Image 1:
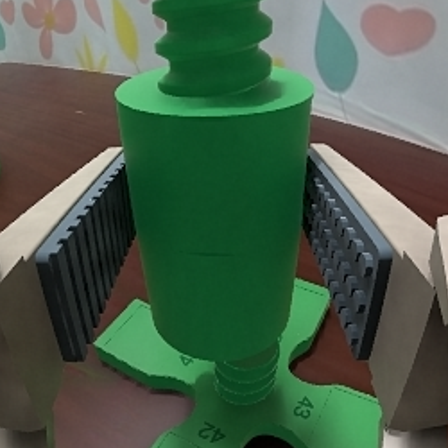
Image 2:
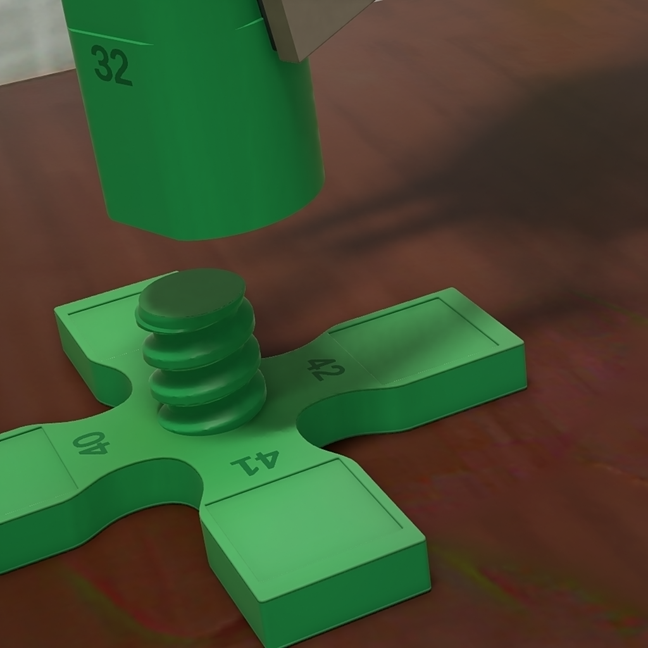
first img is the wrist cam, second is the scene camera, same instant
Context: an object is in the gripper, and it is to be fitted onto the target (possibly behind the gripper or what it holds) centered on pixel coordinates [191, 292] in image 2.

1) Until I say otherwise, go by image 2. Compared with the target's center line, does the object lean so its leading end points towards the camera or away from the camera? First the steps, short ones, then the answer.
If it were straight, the object would be seen about 68° from end-on
It's seen about 66° from end-on
Its top leans 68 - 66 = 2° towards the camera, so its leading end points away from the camera
Answer: away

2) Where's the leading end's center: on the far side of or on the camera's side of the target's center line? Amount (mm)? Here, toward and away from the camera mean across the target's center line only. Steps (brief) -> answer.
Image 2: leading end at [215, 189], target at [191, 292]
Image 1: leading end at [220, 305], target at [246, 343]
Let g be the gap along the axis, d the offset away from image 2's camera, and s the offset to the right in image 2
s ≈ 8.1 mm
In image 2 it looks 18.5 mm out along the axis: 0.9 g + 0.44 d - 0.01 s = 18.5
In image 1 it looks 10.9 mm out along the axis: 0.6 g - 0.51 d - 0.62 s = 10.9
Solving: g = 22.8 mm, d = -4.4 mm
Answer: camera's side, 4.4 mm
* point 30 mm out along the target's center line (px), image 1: [251, 282]
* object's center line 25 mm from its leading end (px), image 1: [219, 240]
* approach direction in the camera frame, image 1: [0.01, 0.79, 0.62]
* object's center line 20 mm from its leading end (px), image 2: [198, 91]
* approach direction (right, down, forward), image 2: [0.12, 0.87, 0.47]
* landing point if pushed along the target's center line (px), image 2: [233, 295]
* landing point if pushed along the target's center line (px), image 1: [220, 349]
